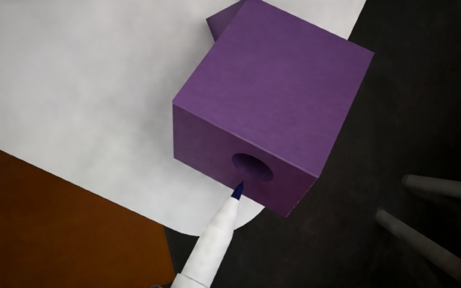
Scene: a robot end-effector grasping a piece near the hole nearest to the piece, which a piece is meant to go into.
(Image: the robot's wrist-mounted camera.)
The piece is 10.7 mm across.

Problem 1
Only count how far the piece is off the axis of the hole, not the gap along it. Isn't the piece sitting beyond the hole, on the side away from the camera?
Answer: Yes
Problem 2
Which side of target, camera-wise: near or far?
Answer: Far.
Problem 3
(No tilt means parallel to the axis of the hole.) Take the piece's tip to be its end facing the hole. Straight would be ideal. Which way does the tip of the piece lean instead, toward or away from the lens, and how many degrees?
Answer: Toward the lens, 5°
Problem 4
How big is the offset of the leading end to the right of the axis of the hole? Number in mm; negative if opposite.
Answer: -0.5
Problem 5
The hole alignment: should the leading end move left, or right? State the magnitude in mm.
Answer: 0.5 mm right
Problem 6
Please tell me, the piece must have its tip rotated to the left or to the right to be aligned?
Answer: To the right.
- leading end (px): (243, 180)
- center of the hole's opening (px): (252, 167)
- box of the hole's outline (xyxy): [231, 153, 273, 181]
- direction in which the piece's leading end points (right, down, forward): [0.43, -0.82, 0.38]
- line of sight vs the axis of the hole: 64°
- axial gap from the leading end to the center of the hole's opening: 3.9 mm
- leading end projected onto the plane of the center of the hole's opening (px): (249, 170)
